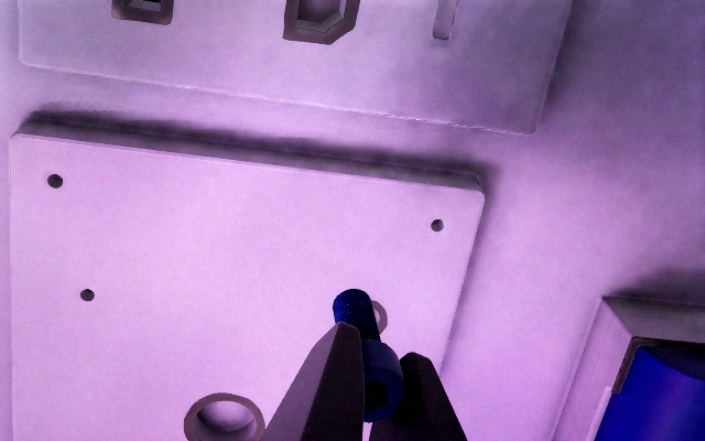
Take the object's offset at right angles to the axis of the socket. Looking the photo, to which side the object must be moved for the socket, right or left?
Right
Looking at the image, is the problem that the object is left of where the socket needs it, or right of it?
It's left of it.
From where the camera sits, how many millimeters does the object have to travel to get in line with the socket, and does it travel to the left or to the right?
2 mm, to the right
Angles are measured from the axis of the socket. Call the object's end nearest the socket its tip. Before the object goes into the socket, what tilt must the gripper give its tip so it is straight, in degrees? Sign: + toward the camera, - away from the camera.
-3°
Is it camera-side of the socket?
Yes.
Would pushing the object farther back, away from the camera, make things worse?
No
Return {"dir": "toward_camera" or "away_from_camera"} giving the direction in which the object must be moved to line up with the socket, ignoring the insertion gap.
{"dir": "away_from_camera"}
